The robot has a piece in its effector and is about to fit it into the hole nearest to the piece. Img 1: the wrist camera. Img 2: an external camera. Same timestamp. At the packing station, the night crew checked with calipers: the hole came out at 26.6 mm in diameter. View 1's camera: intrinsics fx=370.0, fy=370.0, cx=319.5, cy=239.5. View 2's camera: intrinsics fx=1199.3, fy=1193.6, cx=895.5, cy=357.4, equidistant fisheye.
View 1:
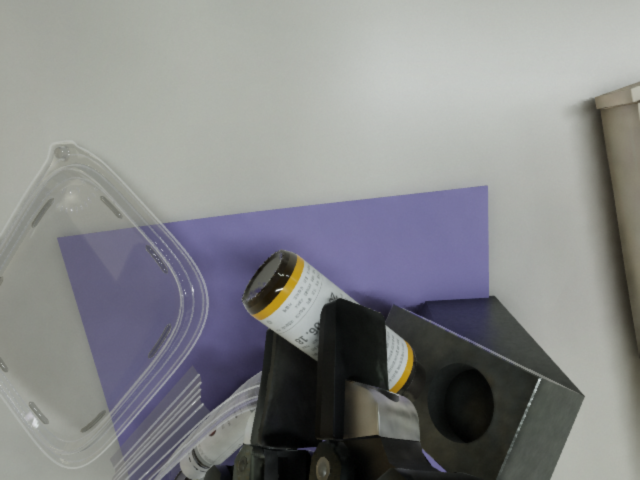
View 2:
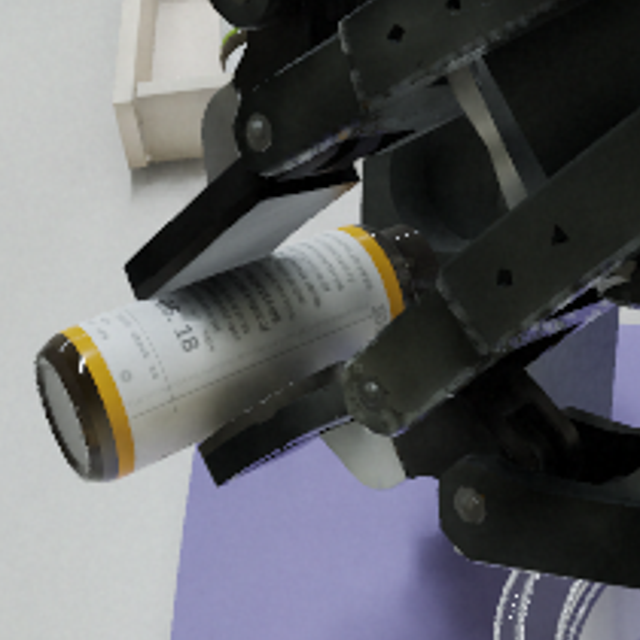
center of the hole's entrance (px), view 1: [458, 401]
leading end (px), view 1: [406, 382]
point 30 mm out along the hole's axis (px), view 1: [402, 384]
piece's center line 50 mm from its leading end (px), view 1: [308, 310]
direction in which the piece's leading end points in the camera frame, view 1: [0.73, 0.61, 0.32]
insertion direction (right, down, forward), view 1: [0.77, 0.39, 0.50]
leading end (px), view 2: [413, 273]
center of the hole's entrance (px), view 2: [442, 182]
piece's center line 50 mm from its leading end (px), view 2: [170, 370]
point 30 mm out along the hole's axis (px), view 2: [331, 204]
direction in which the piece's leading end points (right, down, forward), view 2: [0.53, -0.34, 0.78]
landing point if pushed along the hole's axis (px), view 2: [451, 262]
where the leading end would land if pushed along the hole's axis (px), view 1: [425, 388]
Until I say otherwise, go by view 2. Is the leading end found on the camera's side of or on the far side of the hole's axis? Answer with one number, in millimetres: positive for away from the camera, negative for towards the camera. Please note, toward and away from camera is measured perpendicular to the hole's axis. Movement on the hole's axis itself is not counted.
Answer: 2.2
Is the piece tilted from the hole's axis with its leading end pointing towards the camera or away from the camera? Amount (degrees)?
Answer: towards, 16°
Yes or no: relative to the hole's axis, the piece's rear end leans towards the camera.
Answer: no
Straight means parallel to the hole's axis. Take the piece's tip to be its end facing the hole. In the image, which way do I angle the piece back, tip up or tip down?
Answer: Tip down
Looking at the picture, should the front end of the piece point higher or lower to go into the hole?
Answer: lower
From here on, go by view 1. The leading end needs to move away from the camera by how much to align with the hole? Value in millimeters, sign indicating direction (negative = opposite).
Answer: -15.0
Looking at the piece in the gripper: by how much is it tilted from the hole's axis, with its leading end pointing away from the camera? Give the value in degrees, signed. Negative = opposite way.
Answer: -6
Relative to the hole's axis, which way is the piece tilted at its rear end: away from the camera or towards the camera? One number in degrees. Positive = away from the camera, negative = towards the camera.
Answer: 6
